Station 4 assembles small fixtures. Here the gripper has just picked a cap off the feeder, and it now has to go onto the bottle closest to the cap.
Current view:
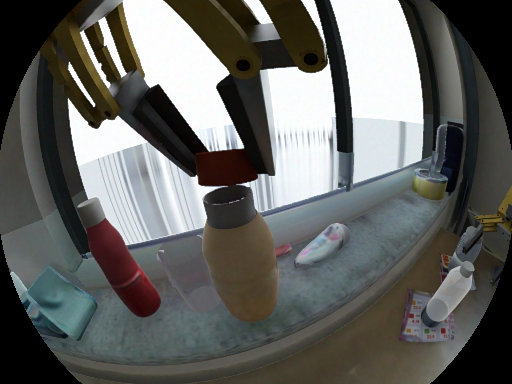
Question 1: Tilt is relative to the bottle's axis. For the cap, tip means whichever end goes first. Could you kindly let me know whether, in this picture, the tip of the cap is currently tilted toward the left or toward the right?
The tip is tilted toward the left.

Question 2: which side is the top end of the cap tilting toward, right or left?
right

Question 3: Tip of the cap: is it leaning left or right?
Left.

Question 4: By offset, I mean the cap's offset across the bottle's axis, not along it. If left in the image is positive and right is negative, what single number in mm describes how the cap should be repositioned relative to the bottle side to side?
+2.4 mm

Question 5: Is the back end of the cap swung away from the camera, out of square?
Yes

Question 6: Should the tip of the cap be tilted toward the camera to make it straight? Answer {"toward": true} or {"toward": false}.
{"toward": false}

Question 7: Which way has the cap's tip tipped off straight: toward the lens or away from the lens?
Toward the lens, by 7°.
